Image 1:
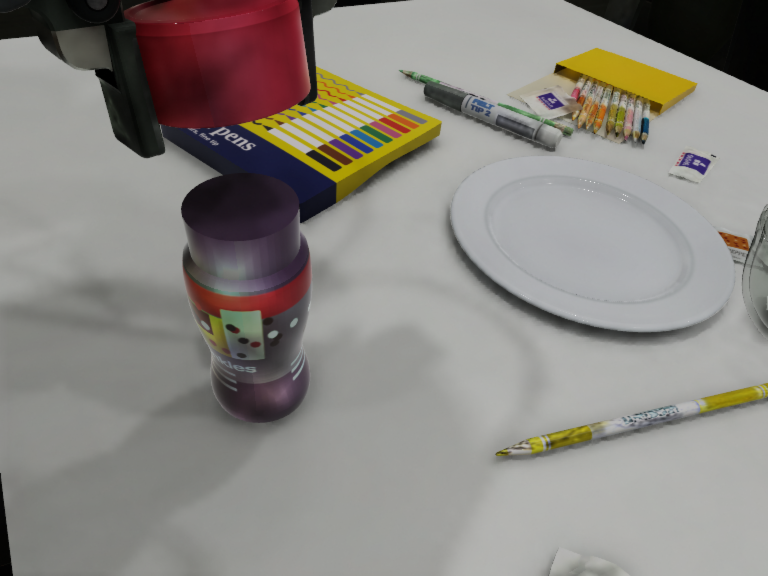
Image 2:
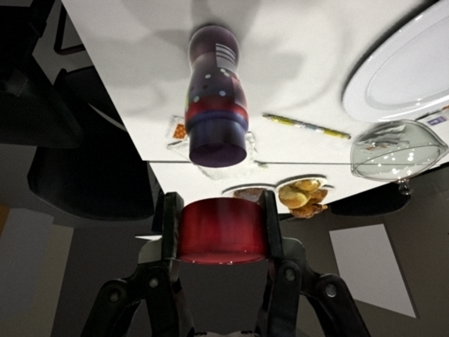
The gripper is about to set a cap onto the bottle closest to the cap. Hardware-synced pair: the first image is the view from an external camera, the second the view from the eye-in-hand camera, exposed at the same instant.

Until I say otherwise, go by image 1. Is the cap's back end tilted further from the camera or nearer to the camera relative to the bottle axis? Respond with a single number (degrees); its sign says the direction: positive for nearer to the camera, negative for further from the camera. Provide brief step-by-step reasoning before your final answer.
If it were straight, the cap would be seen about 65° from end-on
It's seen about 73° from end-on
Its back end leans 73 - 65 = 8° further from the camera, so its leading end points nearer to the camera
Answer: -8
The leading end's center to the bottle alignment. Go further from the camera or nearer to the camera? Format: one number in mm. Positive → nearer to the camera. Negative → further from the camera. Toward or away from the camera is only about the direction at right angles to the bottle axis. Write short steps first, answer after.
Image 1: leading end at (230, 97), bottle at (241, 203)
Image 2: leading end at (221, 213), bottle at (218, 157)
Let g be the gap along the axis, d the offset away from image 1's camera, and s the offset to the right in image 1
s ≈ 0.2 mm
In image 1 it looks 33.2 mm out along the axis: 0.82 g + 0.57 d = 33.2
In image 2 it looks 36.1 mm out along the axis: 0.9 g - 0.38 d + 0.19 s = 36.1
Solving: g = 40.2 mm, d = 0.4 mm
Answer: 0.4
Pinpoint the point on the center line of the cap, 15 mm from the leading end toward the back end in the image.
(219, 47)
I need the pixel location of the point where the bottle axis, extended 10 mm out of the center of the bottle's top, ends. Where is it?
(239, 180)
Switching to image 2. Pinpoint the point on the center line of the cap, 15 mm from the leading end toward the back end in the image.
(221, 237)
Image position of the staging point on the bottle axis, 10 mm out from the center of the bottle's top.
(218, 170)
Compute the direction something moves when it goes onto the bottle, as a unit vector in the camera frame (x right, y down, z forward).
[-0.06, -0.93, 0.37]
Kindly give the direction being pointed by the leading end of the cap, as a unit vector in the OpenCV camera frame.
[-0.01, -0.84, 0.54]
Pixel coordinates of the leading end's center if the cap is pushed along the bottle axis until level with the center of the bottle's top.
(218, 157)
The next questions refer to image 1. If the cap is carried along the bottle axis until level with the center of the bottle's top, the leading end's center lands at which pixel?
(242, 203)
